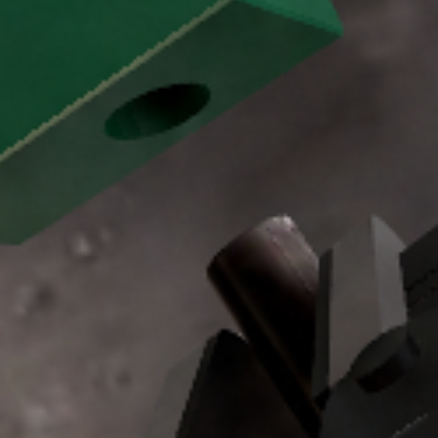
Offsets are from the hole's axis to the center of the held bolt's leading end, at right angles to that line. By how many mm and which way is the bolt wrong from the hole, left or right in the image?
3.9 mm right
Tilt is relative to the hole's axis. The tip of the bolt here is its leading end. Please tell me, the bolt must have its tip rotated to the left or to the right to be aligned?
To the right.
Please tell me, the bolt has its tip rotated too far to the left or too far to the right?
Too far to the left.
